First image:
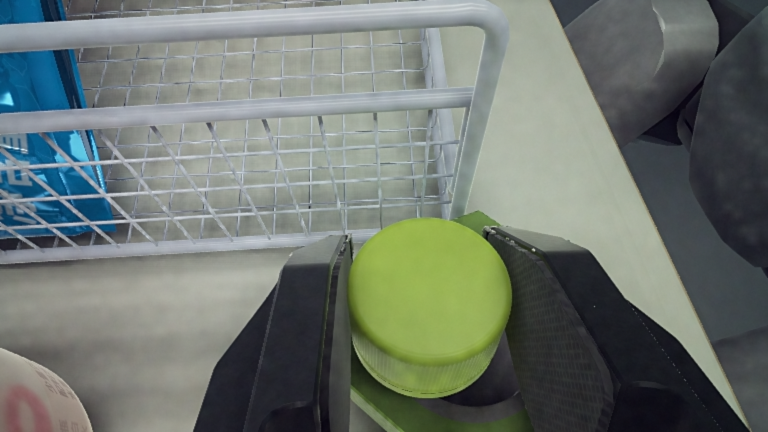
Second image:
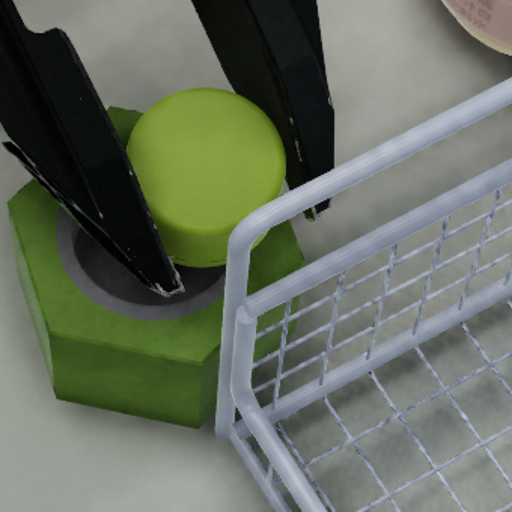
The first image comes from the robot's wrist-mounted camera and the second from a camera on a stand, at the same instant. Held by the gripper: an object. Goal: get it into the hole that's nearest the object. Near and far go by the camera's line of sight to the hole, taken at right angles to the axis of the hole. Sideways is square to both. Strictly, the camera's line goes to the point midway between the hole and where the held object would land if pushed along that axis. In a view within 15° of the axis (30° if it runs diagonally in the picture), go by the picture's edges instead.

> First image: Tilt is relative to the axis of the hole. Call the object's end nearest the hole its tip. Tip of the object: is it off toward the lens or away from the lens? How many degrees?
Toward the lens, 8°

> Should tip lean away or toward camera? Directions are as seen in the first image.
away

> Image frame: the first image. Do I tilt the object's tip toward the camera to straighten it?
No.

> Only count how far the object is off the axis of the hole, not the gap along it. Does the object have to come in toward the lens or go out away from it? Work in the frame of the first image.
out

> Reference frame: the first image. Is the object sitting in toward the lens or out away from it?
in

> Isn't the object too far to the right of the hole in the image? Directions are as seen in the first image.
No

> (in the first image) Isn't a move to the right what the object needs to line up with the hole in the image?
Yes
